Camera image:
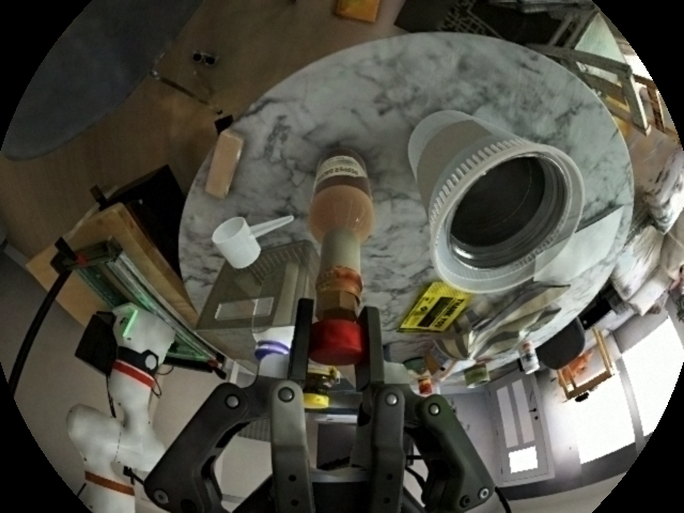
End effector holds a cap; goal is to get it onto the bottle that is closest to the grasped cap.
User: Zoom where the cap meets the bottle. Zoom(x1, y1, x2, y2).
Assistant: zoom(290, 280, 400, 390)
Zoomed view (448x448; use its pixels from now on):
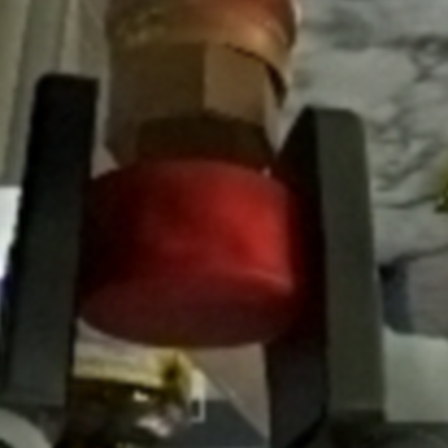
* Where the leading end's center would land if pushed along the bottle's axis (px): [187, 142]
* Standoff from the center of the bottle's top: 9.4 mm
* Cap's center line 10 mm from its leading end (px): [181, 290]
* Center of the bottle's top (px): [191, 153]
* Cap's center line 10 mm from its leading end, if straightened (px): [182, 290]
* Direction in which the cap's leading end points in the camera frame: [0.03, -0.70, 0.71]
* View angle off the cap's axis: 62 deg
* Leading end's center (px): [185, 211]
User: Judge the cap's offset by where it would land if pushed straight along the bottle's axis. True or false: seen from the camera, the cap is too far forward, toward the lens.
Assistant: True
